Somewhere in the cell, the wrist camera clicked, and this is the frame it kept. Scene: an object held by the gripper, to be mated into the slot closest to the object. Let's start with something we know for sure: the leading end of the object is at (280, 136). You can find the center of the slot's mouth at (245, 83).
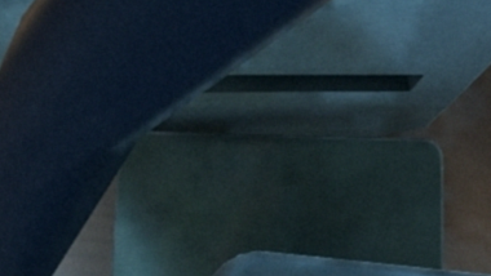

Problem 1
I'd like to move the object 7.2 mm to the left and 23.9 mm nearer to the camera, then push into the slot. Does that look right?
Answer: Not yet. Tilt the object's rear end 6 degrees to the right and 12 degrees nearer to the camera, pivoting on its leading end. Twist it 10 degrees clockwise, as seen from its rear end. Then make that move, and guide it straight in.
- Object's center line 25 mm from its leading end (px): (277, 239)
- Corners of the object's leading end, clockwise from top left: (124, 129), (437, 138), (430, 142), (131, 134)
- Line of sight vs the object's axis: 83 degrees
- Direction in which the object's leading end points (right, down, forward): [0.03, -0.99, 0.16]
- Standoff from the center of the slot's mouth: 4.5 mm
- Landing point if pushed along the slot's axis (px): (279, 119)
